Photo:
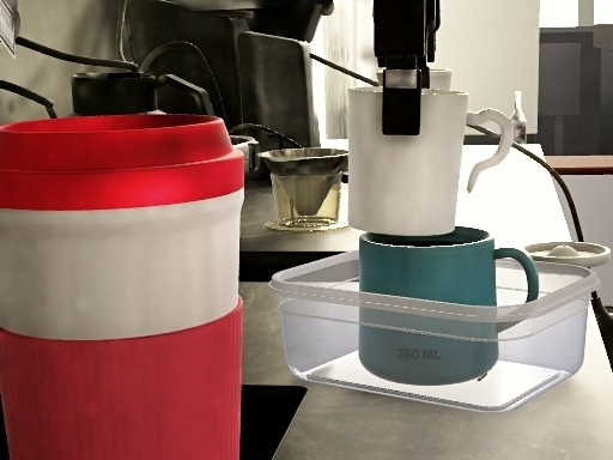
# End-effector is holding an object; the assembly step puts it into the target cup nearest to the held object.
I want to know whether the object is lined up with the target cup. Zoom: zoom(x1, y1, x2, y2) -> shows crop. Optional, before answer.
zoom(250, 30, 600, 380)
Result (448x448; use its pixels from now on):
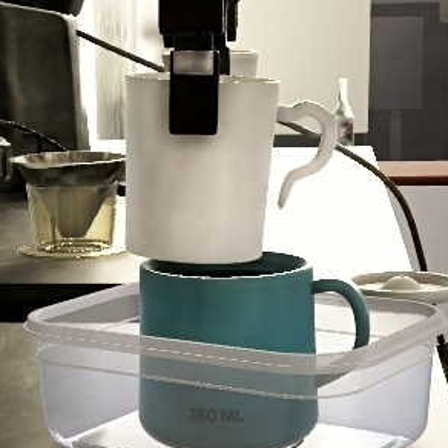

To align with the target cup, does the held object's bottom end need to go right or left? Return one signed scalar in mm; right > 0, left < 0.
15.4

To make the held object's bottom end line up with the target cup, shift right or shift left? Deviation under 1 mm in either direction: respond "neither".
right

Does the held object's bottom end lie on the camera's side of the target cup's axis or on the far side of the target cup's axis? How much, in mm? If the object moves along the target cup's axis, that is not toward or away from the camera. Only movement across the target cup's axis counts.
Unclear from this view: somewhere between 1.0 mm to the camera's side and 17.0 mm to the far side. A closer look or another angle would help.

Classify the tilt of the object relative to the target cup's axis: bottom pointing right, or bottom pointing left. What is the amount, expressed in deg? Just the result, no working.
left, 4°

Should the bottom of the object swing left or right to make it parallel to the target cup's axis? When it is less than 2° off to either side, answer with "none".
right

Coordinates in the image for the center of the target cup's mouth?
x=225, y=262

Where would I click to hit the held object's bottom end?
x=192, y=252

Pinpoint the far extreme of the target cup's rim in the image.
x=224, y=250

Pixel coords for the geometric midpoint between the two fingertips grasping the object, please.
x=201, y=144

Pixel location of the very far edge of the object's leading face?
x=193, y=241

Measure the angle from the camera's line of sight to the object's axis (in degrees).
81°

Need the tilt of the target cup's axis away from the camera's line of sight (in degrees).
80°

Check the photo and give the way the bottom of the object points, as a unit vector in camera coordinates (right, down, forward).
[-0.04, 0.98, 0.17]

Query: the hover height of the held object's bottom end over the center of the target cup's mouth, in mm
4.3 mm

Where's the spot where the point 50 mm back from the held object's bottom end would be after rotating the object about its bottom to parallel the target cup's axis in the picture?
x=191, y=147

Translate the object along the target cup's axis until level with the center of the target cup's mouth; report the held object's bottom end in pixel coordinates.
x=193, y=261
